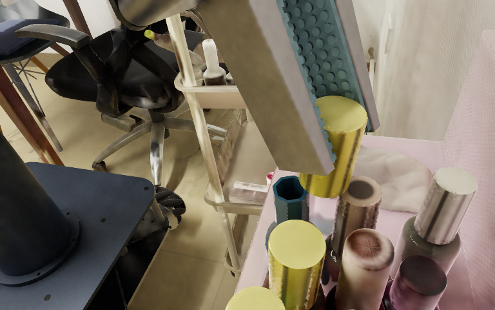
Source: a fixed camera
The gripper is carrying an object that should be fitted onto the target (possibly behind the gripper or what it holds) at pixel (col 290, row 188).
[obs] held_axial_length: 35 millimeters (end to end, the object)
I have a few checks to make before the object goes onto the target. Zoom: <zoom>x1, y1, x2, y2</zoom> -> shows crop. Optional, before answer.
<zoom>250, 70, 410, 230</zoom>
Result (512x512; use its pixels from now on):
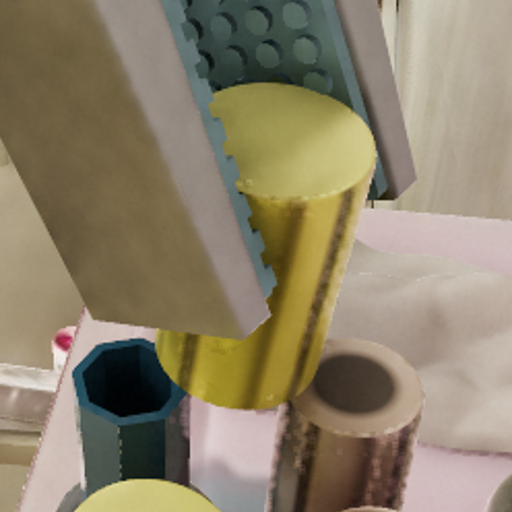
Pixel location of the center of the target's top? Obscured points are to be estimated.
(130, 379)
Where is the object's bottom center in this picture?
(235, 347)
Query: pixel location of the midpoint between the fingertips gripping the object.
(244, 224)
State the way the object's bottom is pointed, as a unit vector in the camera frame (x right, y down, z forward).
[0.03, 0.70, 0.71]
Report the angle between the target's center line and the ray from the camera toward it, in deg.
42°
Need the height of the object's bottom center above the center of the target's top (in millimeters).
5.8 mm
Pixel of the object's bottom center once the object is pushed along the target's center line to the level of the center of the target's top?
(233, 377)
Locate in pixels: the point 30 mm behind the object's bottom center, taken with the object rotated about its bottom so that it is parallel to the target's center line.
(246, 162)
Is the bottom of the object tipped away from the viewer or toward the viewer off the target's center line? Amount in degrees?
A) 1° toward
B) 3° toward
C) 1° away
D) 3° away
D
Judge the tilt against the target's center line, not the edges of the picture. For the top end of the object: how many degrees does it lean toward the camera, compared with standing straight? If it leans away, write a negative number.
+3°
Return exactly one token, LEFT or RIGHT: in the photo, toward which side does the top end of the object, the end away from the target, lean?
RIGHT
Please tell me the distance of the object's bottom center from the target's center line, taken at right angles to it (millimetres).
13.8 mm
